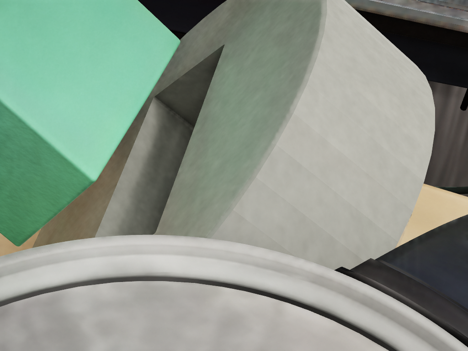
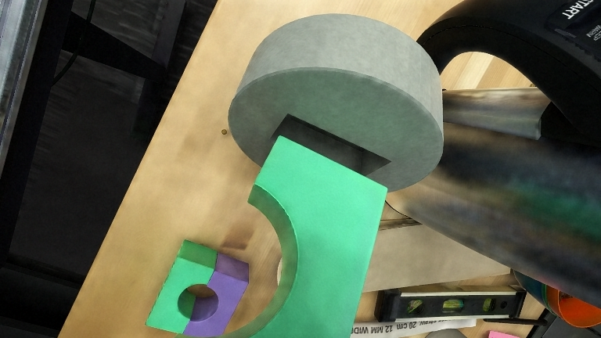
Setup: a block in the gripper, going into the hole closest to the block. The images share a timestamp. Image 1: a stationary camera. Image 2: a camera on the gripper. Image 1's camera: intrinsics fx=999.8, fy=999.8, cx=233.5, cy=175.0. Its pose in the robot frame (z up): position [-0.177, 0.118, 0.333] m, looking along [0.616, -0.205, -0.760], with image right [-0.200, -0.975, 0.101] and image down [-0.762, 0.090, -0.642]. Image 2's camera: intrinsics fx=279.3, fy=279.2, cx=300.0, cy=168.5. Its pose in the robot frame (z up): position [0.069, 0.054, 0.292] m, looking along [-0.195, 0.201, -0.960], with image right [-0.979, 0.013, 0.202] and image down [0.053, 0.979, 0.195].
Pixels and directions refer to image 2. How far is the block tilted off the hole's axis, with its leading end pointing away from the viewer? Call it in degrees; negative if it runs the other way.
1
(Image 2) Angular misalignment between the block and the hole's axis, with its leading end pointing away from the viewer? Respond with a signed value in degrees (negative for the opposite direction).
1
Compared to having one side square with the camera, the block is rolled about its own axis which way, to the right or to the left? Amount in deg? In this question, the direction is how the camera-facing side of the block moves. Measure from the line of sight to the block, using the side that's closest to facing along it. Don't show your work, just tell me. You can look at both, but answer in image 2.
Right, 10°
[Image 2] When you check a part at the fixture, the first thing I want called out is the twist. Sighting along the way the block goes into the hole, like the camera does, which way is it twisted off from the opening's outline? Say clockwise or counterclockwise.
counterclockwise
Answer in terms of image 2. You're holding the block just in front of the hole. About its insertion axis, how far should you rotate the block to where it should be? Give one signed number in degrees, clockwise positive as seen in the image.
+8°
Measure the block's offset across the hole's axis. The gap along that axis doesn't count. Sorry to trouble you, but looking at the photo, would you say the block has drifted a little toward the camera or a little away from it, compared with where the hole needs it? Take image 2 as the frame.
away
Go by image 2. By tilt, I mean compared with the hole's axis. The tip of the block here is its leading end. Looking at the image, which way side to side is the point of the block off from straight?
Right
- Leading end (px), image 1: [106, 138]
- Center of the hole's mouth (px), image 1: [154, 156]
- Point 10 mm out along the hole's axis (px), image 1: [127, 136]
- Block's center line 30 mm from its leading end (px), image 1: [26, 68]
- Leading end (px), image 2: [324, 172]
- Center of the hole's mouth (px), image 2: [328, 151]
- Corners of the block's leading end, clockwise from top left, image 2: [279, 133], [388, 187], [361, 204], [269, 159]
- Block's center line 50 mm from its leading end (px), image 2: [297, 241]
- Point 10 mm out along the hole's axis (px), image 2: [325, 163]
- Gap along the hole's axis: 14.4 mm
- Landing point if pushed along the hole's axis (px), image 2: [328, 154]
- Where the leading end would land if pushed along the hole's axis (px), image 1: [144, 167]
